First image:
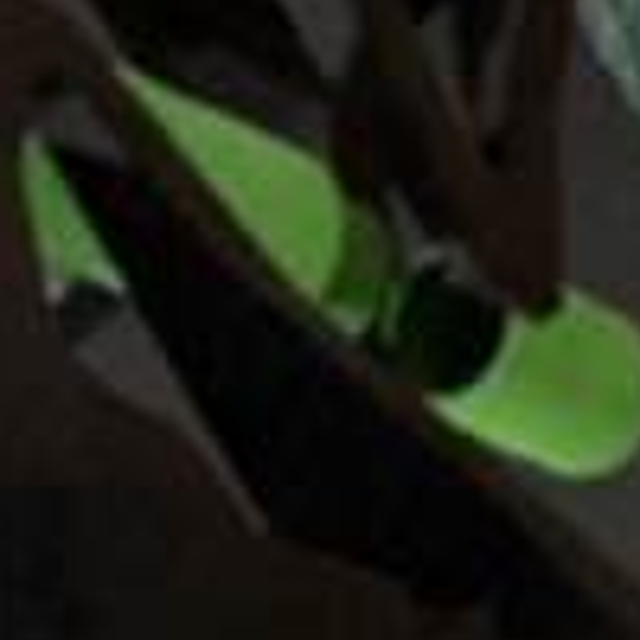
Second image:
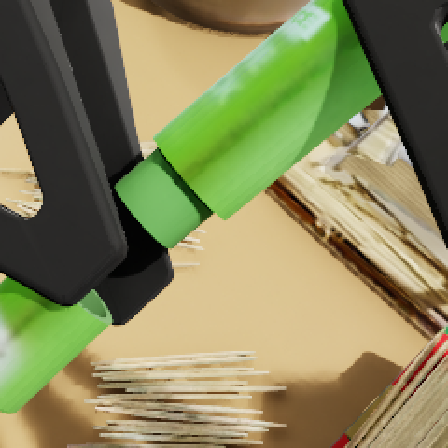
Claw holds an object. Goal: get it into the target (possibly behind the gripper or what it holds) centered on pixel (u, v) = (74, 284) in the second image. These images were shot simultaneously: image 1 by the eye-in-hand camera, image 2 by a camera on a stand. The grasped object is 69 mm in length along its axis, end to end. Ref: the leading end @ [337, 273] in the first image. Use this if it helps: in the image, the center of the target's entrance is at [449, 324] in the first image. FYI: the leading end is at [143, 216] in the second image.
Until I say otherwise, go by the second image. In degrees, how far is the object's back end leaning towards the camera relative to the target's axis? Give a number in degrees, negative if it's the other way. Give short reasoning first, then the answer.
If it were straight, the object would be seen about 83° from end-on
It's seen about 82° from end-on
Its back end leans 83 - 82 = 1° nearer to the camera, so its leading end points further from the camera
Final answer: 1
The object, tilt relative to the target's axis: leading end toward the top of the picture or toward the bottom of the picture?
Up
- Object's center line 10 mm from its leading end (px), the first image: [271, 244]
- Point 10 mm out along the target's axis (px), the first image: [386, 293]
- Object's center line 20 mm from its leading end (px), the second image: [233, 140]
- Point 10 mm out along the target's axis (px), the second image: [114, 245]
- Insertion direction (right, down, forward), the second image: [-0.69, 0.69, 0.22]
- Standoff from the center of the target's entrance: 17.1 mm
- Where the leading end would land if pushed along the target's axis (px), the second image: [73, 283]
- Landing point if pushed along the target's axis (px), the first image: [446, 327]
